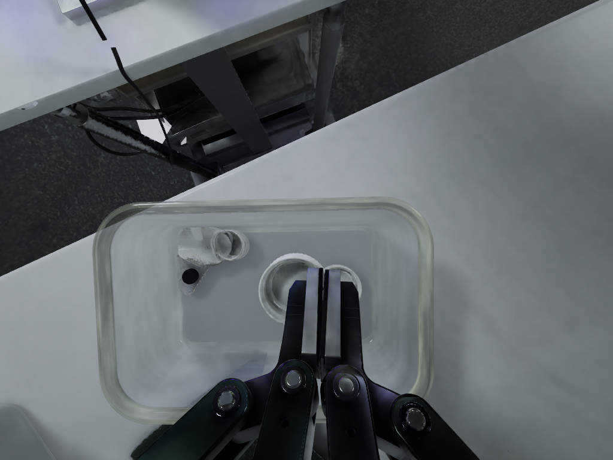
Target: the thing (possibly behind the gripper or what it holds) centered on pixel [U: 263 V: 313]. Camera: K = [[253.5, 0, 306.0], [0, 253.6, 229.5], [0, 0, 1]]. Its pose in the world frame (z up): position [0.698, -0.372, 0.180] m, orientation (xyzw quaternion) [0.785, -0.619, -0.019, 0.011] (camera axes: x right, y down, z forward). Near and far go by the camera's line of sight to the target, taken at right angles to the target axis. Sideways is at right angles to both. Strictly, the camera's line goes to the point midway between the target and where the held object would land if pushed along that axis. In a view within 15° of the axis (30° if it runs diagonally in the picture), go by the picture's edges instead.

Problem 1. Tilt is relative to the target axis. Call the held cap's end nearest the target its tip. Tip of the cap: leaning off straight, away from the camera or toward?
Toward
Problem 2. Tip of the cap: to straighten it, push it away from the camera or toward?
Away
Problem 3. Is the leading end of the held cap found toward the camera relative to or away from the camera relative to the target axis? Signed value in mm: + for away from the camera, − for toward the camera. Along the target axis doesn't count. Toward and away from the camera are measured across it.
-21.7
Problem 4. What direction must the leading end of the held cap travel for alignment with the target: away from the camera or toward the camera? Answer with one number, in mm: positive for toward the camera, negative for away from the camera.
-21.7
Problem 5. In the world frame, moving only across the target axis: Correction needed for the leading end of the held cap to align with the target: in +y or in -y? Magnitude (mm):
12.9 mm +y
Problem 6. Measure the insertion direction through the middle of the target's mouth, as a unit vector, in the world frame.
[0.00, 0.00, -1.00]
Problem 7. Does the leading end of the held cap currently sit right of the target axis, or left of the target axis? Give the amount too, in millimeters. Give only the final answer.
10.0 mm right
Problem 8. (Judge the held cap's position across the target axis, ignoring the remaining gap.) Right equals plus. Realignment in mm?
-10.0 mm
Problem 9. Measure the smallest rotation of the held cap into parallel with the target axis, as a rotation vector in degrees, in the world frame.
[0, 4, 0]
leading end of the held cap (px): (295, 284)
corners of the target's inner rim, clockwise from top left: (95, 209), (427, 202), (428, 416), (107, 419)
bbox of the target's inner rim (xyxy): [95, 202, 428, 419]
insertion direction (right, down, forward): [0.02, -0.04, 1.00]
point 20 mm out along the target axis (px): (254, 330)
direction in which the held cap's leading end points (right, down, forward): [0.03, -0.12, 0.99]
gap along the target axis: 6.5 mm
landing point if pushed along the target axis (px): (296, 281)
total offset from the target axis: 23.9 mm
